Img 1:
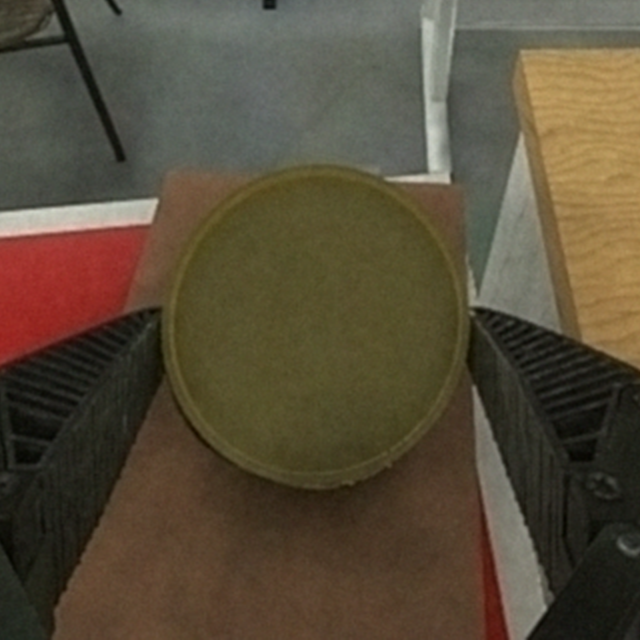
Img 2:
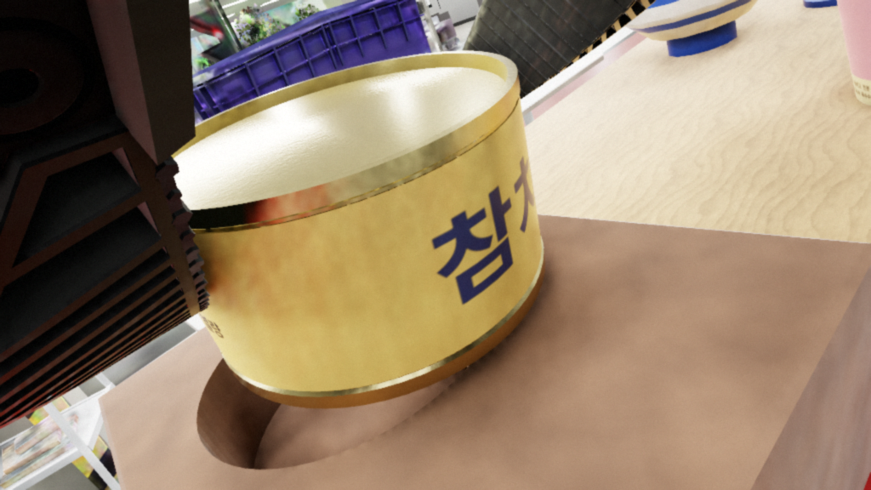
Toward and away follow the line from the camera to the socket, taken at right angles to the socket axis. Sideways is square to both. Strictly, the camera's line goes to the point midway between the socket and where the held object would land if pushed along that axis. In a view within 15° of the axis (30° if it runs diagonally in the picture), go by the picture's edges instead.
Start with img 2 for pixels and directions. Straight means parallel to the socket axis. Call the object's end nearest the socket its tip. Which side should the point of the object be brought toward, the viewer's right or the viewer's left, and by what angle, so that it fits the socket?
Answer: The viewer's right, 5°

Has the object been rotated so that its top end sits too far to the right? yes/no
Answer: yes

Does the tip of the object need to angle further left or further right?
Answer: Further right

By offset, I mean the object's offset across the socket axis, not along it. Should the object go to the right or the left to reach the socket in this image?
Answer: The left

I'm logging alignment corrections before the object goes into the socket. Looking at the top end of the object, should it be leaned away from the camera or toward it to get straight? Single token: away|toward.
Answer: away
